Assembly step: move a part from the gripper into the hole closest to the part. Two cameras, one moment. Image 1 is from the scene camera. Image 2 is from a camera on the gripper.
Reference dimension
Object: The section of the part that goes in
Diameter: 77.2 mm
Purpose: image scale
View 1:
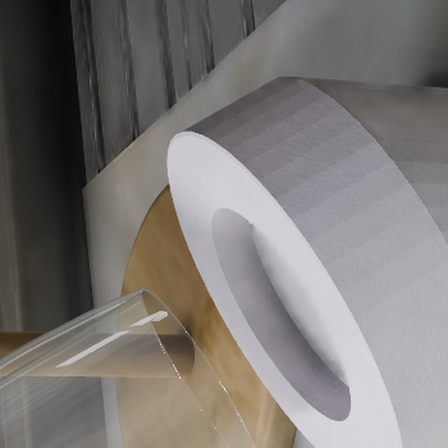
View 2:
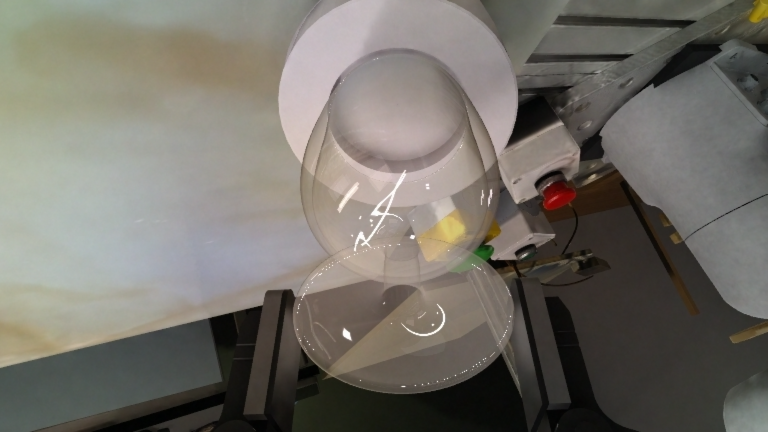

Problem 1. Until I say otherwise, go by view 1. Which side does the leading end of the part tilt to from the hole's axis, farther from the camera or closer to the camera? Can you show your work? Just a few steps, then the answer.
If it were straight, the part would be seen about 77° from end-on
It's seen about 82° from end-on
Its tail end leans 82 - 77 = 5° farther from the camera, so its leading end points closer to the camera
Answer: Closer

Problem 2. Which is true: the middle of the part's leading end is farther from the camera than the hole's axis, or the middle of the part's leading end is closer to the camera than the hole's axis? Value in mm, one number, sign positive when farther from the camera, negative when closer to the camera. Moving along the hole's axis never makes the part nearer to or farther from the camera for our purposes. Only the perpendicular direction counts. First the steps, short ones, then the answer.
View 1: leading end at [200, 379], hole at [279, 315]
View 2: leading end at [397, 124], hole at [397, 116]
Let g be the gap along the axis, d the offset away from view 1's camera, and s the offset downward in view 1
s ≈ 4.7 mm
In view 1 it looks 33.6 mm out along the axis: 0.96 g + 0.27 d = 33.6
In view 2 it looks 4.0 mm out along the axis: 0.49 g - 0.81 d - 0.32 s = 4.0
Solving: g = 31.5 mm, d = 12.3 mm
Answer: 12.3

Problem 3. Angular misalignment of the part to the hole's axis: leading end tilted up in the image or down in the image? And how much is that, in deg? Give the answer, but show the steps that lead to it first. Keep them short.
Leading end at [200, 379]
30 mm back along its center line: [125, 428]
If it were straight, that would be at [124, 425]
The difference has a component of 2.4 px down in the image
At about 3.03 px/mm, that's 2.4 / 3.03 = 0.8 mm
Its tail end leans asin(0.8 / 30) = 2° that way, so its leading end points up in the image
Answer: Up, 2 degrees

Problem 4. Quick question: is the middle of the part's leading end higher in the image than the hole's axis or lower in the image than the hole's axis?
Lower
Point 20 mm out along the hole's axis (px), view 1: [229, 345]
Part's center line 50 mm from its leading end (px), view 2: [399, 173]
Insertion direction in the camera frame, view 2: [0.02, -0.65, 0.76]
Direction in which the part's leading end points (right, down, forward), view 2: [0.01, -0.58, 0.81]
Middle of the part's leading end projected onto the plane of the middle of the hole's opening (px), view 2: [397, 95]
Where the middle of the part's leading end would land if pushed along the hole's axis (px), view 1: [278, 332]

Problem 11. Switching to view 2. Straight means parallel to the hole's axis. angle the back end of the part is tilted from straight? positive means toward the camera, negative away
+5°

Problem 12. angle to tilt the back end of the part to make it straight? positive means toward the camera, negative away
-5°
